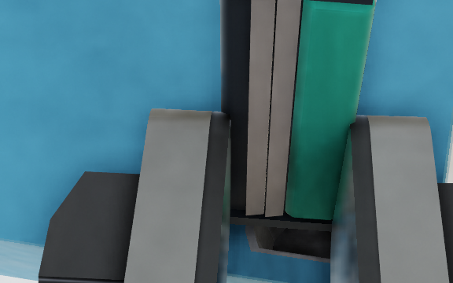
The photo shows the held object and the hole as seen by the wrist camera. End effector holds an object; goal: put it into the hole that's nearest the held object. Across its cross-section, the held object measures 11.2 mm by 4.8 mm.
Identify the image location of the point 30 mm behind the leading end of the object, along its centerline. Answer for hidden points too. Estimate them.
(295,29)
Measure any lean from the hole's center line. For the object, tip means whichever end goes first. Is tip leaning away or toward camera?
toward
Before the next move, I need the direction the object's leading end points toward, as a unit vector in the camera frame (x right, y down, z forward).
[-0.05, 0.55, 0.83]
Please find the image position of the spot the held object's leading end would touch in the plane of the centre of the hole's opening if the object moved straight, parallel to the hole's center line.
(286,220)
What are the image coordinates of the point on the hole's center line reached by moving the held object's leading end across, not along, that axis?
(314,211)
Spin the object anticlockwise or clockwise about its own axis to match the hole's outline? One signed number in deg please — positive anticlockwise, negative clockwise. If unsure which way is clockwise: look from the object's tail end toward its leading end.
-7
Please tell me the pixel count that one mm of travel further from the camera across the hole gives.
9.6
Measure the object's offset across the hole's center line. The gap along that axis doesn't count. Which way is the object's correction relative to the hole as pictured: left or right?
Right
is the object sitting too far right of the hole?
no
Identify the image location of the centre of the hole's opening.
(318,224)
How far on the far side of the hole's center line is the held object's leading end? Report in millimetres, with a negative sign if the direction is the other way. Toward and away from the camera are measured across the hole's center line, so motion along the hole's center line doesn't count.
2
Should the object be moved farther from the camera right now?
No
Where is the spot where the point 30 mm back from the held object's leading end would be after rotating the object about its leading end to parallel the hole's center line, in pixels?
(237,97)
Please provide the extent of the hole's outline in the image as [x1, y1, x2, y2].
[253, 188, 383, 265]
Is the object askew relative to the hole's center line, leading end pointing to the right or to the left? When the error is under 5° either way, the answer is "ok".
Left
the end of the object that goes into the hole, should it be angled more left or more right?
right
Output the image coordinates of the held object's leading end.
(280,207)
